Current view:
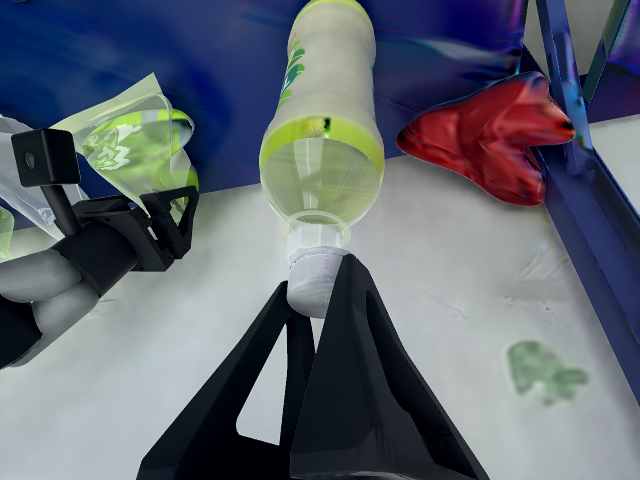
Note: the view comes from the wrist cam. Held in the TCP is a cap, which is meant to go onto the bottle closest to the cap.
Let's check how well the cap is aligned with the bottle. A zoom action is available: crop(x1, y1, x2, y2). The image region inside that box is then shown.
crop(230, 190, 390, 350)
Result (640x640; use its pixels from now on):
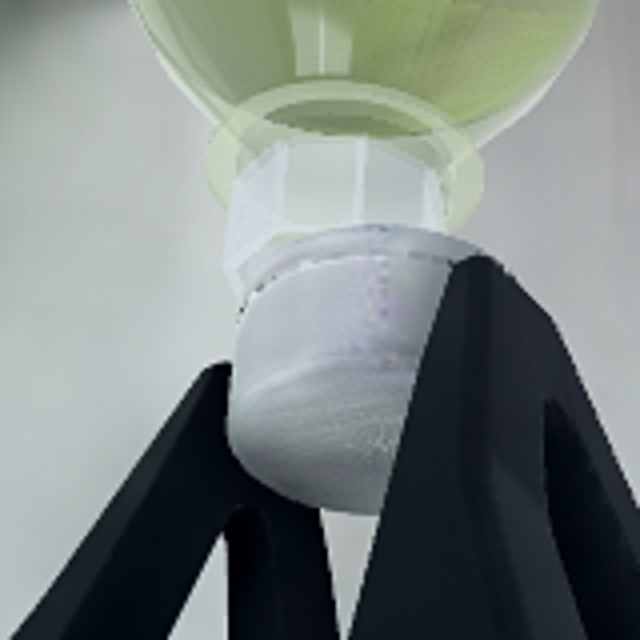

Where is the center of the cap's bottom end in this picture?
[383, 317]

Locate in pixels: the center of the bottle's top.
[336, 284]

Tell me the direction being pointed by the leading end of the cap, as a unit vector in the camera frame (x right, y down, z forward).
[0.04, -0.75, 0.66]

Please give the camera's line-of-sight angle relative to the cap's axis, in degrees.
54

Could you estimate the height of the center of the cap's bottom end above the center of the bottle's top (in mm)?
4.0

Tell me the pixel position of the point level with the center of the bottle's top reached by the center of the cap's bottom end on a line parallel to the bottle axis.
[385, 286]

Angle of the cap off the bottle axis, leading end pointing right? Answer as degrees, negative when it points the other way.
0

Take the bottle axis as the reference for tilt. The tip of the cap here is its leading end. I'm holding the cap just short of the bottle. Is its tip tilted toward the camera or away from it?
Away from the camera.

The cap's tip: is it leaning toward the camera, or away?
away
